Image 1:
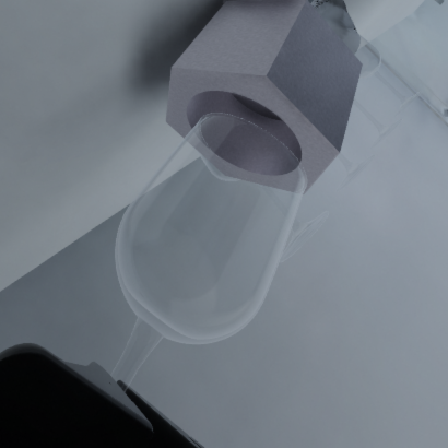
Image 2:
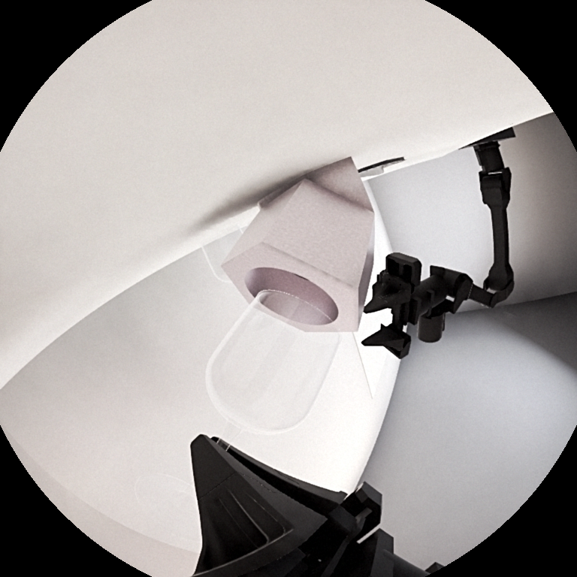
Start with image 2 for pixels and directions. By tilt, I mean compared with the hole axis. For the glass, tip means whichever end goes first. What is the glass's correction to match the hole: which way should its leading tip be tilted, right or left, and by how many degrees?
Left, 7 degrees
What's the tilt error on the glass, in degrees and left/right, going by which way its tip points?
7° right
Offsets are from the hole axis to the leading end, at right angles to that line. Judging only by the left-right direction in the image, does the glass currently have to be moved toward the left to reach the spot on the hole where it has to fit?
Yes
